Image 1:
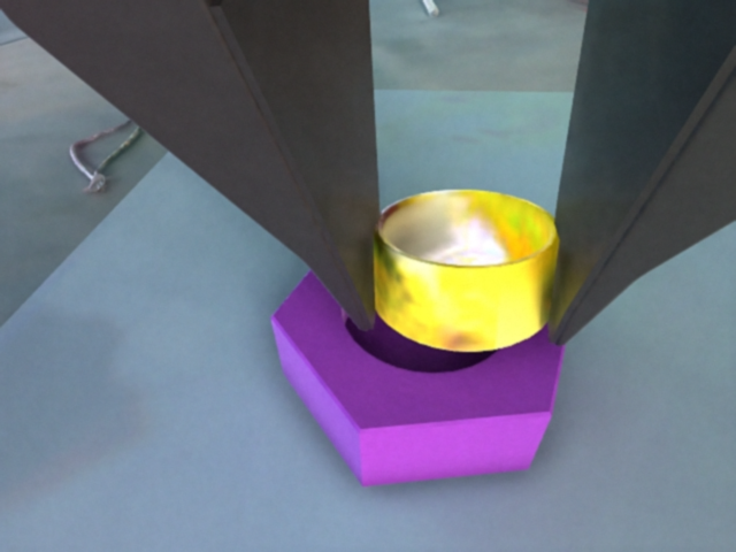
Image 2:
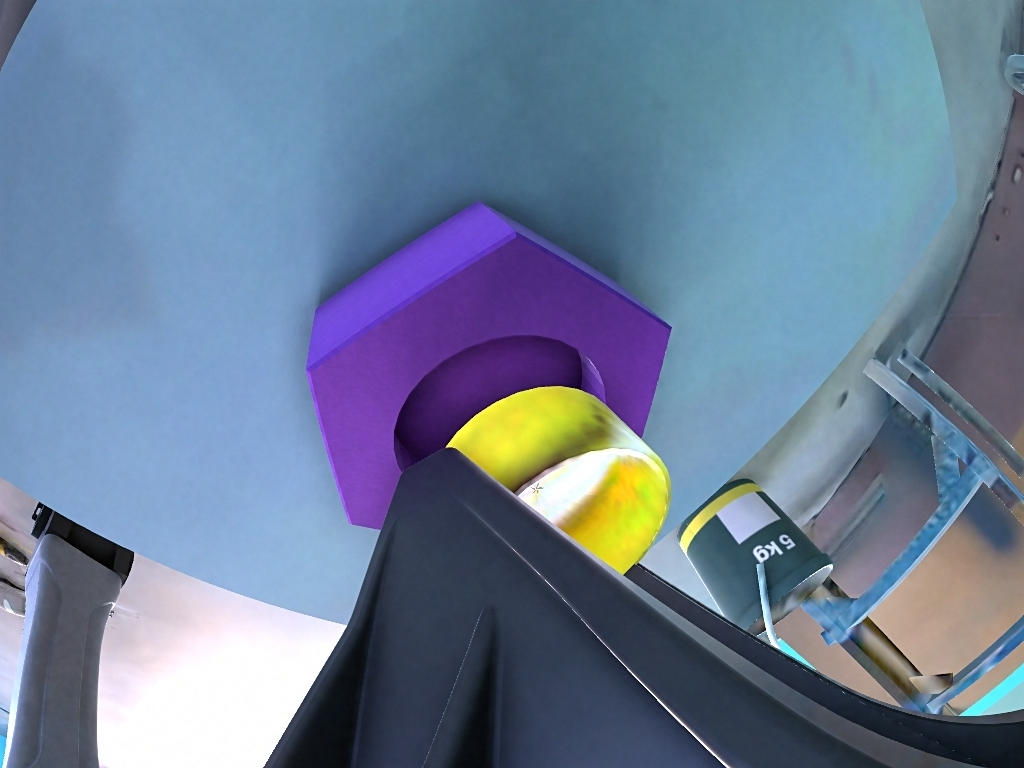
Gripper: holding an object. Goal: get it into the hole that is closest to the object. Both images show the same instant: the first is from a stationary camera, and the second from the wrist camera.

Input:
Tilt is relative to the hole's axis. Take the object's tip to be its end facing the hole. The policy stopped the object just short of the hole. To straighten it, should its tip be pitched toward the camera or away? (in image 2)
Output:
Its tip should be pitched toward the camera.
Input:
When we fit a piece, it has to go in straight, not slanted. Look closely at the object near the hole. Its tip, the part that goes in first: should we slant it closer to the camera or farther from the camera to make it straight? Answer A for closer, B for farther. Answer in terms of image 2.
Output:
A
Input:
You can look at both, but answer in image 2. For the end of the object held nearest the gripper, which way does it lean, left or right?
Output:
right
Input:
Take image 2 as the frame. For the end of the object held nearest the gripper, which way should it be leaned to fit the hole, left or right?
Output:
left
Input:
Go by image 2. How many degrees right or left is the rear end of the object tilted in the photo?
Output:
7° right.
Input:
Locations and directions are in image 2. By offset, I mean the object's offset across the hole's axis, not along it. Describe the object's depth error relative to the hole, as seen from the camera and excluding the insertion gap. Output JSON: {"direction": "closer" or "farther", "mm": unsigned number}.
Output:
{"direction": "farther", "mm": 7.7}
